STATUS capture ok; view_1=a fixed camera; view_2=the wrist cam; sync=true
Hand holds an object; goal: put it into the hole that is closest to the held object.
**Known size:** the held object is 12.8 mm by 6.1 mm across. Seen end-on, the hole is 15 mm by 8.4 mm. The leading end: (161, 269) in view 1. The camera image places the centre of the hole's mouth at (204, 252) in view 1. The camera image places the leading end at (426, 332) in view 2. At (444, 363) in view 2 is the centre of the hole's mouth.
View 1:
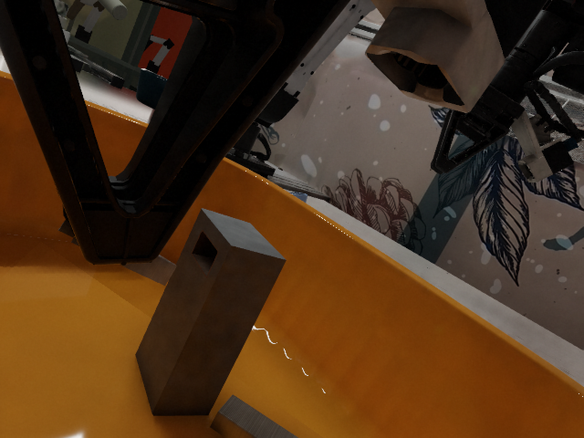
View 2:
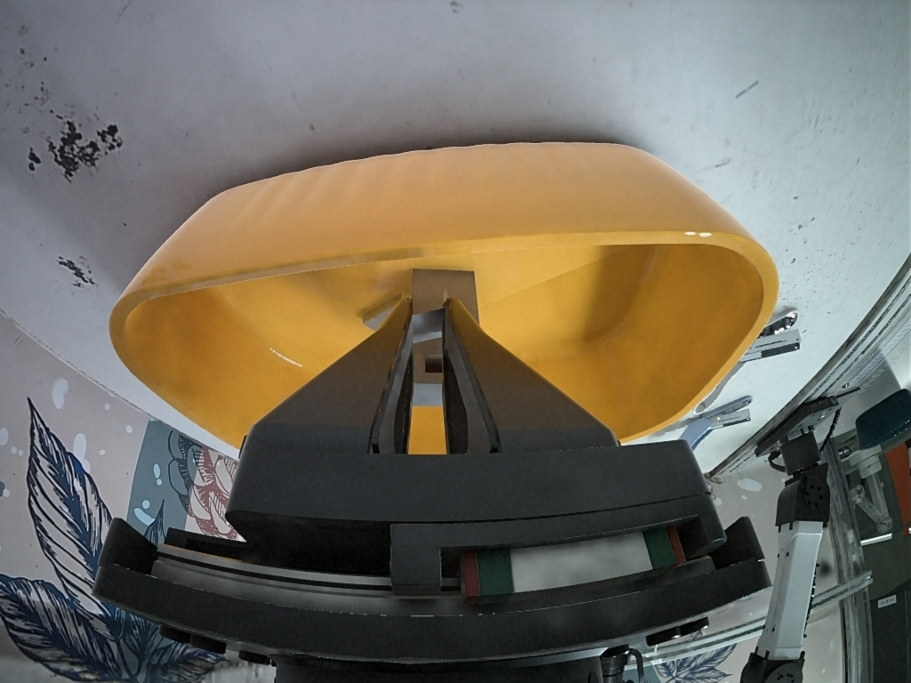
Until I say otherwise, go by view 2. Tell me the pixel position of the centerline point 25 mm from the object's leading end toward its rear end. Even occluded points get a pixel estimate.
(428, 303)

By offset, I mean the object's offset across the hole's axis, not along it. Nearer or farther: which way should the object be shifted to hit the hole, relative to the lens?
Nearer

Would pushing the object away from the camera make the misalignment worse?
Yes

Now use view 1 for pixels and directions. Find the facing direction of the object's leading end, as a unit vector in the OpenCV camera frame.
[0.61, 0.47, 0.64]

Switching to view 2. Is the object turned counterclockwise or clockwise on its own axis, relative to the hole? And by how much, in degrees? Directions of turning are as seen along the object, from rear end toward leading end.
counterclockwise, 15 deg

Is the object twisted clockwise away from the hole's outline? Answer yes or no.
No

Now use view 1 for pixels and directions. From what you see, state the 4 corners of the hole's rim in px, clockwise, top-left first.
(202, 230), (218, 251), (206, 276), (191, 253)

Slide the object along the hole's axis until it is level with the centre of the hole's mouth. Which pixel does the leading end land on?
(206, 278)

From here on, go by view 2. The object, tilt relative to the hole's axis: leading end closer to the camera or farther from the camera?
farther

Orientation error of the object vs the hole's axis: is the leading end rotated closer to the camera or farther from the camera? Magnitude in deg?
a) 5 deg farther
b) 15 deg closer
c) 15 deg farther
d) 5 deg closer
c

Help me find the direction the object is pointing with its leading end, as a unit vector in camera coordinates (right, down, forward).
[-0.09, 0.32, 0.94]

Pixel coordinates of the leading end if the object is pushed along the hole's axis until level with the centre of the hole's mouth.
(424, 352)

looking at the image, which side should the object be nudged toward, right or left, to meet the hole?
right

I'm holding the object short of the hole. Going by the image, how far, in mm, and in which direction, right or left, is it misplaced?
8.3 mm, left

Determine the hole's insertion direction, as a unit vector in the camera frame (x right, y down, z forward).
[-0.12, 0.55, 0.82]

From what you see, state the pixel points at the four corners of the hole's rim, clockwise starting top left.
(425, 353), (463, 354), (464, 373), (425, 372)

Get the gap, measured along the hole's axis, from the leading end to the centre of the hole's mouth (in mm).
13.9 mm

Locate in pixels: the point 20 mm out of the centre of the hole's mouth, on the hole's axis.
(450, 333)

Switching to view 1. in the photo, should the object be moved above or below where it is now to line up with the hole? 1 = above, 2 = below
1

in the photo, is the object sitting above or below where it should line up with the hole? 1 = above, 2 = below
2
